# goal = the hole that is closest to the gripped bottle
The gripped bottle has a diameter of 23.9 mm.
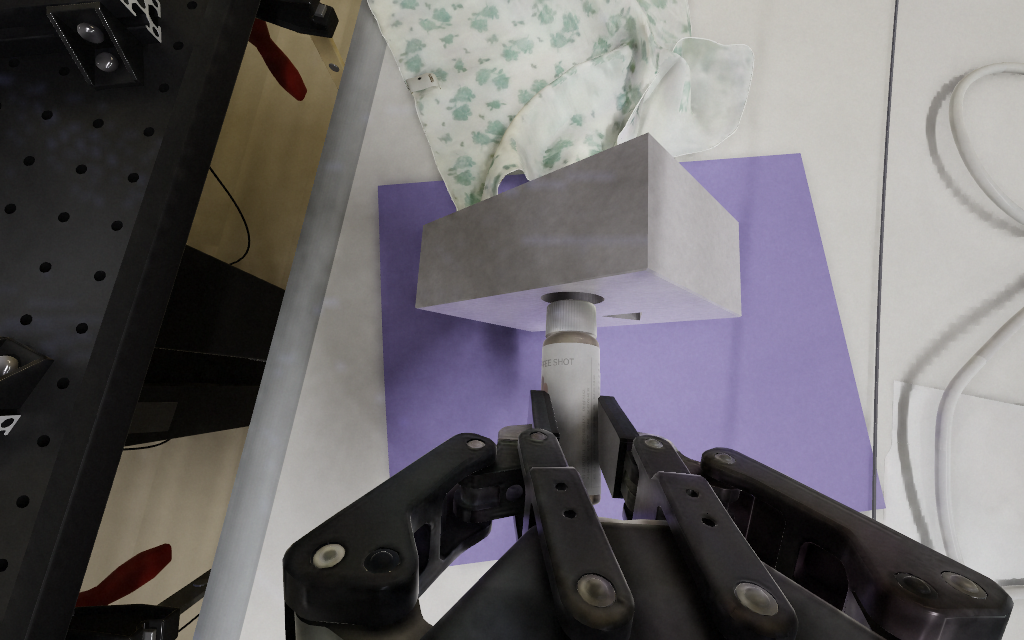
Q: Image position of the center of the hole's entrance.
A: (572, 299)

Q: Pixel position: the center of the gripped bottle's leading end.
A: (571, 306)

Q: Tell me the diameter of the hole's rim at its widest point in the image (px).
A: 64 px

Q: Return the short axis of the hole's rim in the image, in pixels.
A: 14 px

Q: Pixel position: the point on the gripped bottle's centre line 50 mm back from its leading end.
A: (570, 426)

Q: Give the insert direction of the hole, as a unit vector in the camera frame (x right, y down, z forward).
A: [0.06, -0.99, 0.16]

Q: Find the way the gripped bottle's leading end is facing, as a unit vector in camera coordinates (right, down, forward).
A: [0.05, -0.96, 0.28]

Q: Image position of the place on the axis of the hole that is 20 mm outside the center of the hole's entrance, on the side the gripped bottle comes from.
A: (570, 345)

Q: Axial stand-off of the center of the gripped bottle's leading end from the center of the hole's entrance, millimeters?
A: 2.7 mm

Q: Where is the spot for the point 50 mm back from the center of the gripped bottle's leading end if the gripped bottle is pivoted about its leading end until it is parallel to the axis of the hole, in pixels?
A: (566, 425)

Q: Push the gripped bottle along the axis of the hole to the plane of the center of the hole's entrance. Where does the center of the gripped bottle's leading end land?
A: (571, 300)

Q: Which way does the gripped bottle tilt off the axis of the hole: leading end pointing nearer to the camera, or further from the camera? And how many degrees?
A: Further, 7°

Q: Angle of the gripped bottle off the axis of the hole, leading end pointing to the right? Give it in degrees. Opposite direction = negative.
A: -1

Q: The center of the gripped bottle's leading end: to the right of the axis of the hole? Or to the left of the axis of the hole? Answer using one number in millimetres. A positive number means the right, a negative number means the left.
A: -0.3

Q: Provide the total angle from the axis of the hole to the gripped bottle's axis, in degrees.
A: 7°
